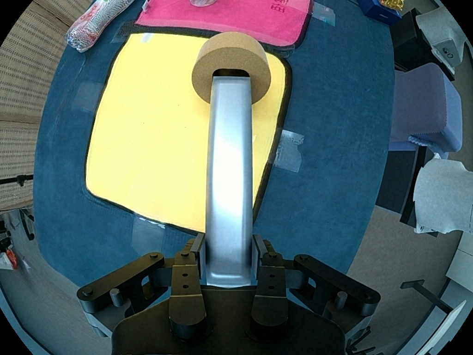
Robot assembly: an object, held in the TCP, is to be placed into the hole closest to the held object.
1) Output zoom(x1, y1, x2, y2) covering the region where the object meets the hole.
zoom(110, 40, 300, 230)
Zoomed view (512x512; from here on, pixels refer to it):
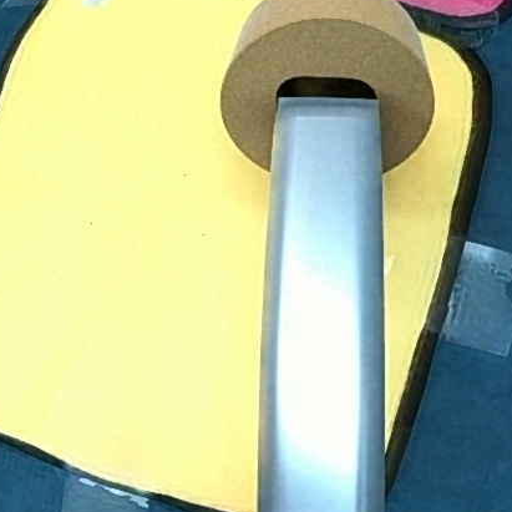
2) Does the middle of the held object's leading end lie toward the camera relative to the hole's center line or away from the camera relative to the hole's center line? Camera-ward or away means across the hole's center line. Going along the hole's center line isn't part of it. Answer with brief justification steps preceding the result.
Leading end at [328, 97], hole at [326, 111]
Gap along the axis ≈ 1.7 mm
Pushed straight in, it lands at [328, 95]
Its miss has a component of 16.1 px toward the camera
Scale that way ≈ 2.13 px/mm
Offset = 16.1 / 2.13 = 7.6 mm
=> Toward
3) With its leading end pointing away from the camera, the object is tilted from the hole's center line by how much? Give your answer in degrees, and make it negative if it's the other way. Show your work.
If it were straight, the object would be seen about 33° from end-on
It's seen about 51° from end-on
Its tail end leans 51 - 33 = 18° away from the camera, so its leading end points toward the camera
=> -18
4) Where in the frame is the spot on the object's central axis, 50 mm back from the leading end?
[325, 216]
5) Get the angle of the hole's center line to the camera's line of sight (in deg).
35°
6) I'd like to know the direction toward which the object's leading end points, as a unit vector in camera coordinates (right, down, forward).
[0.01, -0.99, 0.14]
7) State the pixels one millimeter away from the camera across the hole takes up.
2.1
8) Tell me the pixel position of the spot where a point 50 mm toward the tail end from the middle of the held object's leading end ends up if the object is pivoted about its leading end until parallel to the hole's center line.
[325, 188]
